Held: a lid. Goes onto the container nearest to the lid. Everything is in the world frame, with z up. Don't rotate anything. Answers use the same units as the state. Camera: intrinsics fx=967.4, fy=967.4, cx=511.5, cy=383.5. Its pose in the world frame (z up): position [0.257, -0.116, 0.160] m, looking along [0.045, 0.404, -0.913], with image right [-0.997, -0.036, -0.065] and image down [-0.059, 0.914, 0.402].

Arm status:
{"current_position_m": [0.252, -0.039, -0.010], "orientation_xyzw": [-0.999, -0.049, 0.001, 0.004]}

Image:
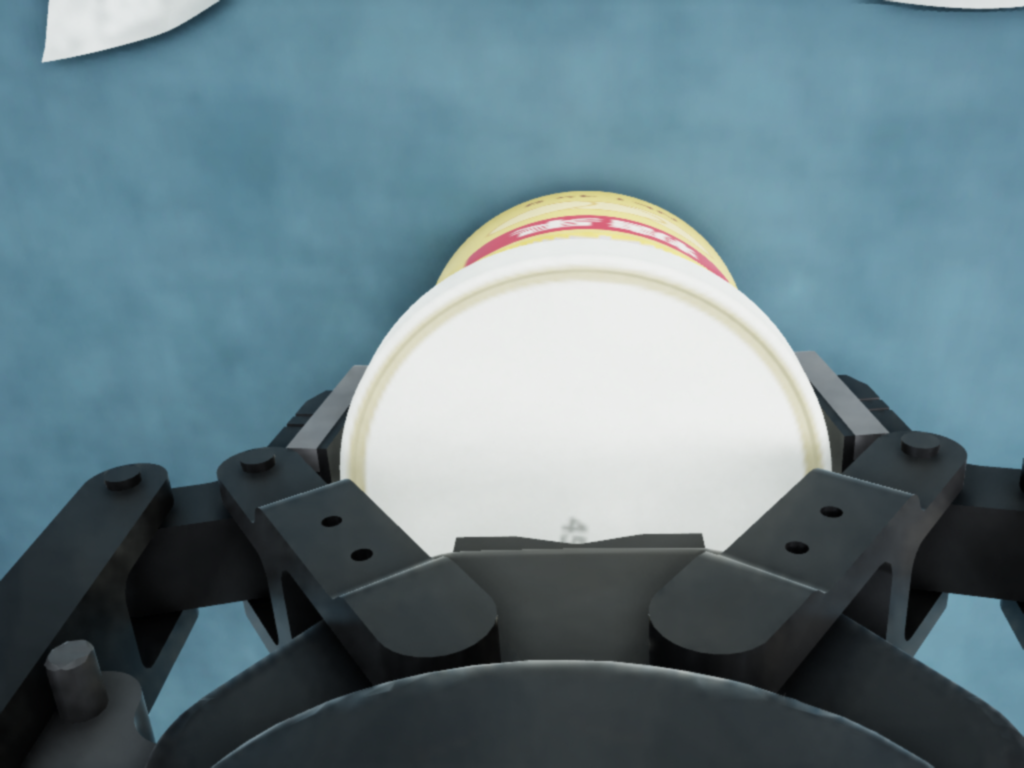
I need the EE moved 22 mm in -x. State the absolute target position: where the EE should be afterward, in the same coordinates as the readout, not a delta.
[0.230, -0.039, -0.010]

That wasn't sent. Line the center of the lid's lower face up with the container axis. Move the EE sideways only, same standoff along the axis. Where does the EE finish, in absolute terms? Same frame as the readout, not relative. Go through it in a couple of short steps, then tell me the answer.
Now at [0.252, -0.039, -0.010]
Move by [-0.001, 0.003, 0.000]
x: 0.252 - 0.001 = 0.251
y: -0.039 + 0.003 = -0.036
z: -0.010 + 0.000 = -0.010
=> [0.251, -0.036, -0.010]
